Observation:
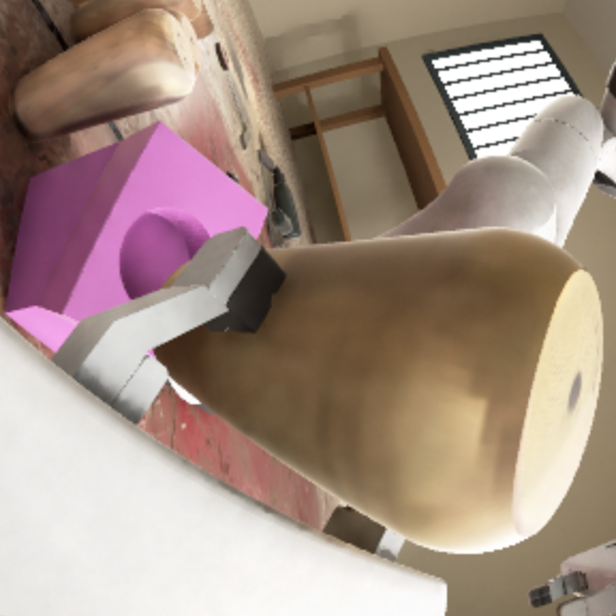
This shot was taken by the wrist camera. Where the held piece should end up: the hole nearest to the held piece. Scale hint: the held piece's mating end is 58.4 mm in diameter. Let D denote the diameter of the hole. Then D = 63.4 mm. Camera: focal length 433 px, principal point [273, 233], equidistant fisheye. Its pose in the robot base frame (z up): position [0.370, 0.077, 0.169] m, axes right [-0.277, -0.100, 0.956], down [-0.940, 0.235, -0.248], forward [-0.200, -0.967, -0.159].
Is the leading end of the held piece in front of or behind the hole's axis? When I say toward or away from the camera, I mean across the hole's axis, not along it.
In front
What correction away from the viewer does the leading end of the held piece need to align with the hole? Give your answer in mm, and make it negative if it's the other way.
19.8
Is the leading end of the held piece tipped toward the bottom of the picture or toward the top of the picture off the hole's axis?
Up
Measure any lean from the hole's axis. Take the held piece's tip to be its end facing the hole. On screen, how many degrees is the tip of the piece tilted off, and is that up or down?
2°, up
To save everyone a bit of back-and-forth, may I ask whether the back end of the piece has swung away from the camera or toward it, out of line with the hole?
Toward
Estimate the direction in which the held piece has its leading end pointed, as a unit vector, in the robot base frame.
[-0.05, -0.73, -0.68]
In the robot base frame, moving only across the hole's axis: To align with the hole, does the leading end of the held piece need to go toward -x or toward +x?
+x
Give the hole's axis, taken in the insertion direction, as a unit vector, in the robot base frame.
[0.00, -0.59, -0.81]
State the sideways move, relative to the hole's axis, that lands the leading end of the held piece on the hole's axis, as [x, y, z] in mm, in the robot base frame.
[14.5, -24.2, 17.8]
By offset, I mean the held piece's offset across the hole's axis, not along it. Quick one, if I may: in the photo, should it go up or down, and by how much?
Up, 26.8 mm
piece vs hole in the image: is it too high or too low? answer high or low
low
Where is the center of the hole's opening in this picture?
[170, 263]
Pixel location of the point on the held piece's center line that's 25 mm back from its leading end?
[249, 335]
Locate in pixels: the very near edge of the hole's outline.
[119, 257]
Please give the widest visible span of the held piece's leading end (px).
139
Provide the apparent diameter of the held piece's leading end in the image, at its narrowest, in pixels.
125
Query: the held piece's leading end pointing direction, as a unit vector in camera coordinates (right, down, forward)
[-0.57, 0.05, 0.82]
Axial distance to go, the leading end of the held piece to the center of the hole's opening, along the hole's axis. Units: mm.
69.4 mm
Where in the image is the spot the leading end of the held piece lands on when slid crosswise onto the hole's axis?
[256, 262]
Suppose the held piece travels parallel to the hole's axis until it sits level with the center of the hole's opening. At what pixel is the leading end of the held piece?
[135, 310]
